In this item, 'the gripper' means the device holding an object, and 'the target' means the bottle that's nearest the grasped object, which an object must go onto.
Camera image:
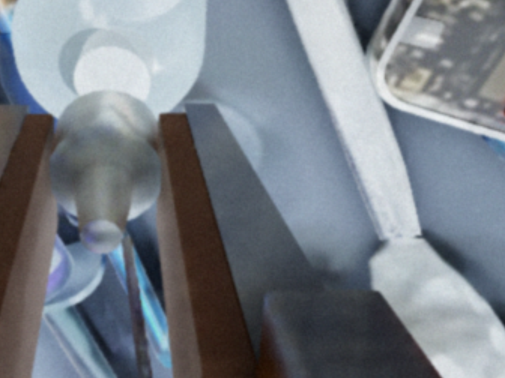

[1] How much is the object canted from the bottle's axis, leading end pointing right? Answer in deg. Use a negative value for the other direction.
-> -4
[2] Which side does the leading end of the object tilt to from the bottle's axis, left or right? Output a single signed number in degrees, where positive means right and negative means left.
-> -4
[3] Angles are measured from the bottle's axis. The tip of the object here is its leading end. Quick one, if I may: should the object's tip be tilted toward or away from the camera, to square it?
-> Toward
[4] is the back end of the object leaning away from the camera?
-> no
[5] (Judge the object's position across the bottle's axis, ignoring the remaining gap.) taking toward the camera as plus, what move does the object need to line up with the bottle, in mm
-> +4.9 mm
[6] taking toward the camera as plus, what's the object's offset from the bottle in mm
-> -4.9 mm
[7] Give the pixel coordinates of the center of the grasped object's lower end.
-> x=107, y=137
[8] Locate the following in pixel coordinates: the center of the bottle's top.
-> x=111, y=81
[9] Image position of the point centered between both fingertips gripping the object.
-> x=106, y=169
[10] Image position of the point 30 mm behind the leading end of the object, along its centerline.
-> x=95, y=310
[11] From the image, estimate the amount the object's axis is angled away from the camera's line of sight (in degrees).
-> 29 degrees
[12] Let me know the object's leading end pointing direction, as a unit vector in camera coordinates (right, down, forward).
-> [0.02, -0.50, 0.87]
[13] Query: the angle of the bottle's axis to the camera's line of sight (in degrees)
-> 28 degrees
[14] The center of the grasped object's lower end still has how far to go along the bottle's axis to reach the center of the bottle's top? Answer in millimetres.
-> 5.2 mm
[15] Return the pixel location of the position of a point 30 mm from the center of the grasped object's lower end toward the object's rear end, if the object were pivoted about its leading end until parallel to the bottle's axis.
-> x=65, y=322
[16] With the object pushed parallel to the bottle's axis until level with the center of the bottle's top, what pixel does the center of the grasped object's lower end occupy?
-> x=112, y=116
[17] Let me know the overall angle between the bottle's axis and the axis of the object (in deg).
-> 6 degrees
